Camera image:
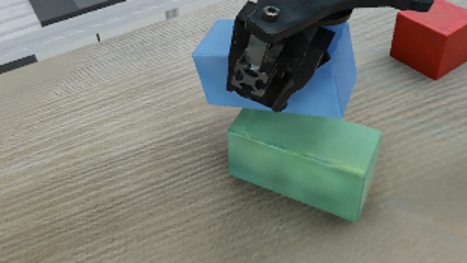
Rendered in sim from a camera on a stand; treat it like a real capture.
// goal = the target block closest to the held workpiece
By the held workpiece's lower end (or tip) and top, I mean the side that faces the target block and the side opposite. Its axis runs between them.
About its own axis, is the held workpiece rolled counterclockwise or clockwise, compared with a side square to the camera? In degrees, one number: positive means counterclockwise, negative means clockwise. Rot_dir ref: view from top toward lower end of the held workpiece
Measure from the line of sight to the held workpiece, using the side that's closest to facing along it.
-28
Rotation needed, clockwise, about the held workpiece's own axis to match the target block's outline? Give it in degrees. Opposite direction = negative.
1
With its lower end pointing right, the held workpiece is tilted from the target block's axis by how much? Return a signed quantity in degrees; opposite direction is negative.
13
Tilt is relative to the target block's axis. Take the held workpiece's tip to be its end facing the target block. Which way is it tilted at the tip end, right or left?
right
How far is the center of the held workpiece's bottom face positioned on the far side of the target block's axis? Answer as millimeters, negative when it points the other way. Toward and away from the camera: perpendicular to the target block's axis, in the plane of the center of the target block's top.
8
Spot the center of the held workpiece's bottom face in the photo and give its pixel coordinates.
(280, 91)
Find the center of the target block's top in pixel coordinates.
(302, 129)
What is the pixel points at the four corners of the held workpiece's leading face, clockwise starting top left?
(232, 67), (359, 77), (341, 122), (207, 104)
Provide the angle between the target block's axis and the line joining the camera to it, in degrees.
46°
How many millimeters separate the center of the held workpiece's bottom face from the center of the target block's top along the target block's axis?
14 mm
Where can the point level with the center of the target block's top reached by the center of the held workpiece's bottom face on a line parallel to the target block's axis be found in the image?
(279, 115)
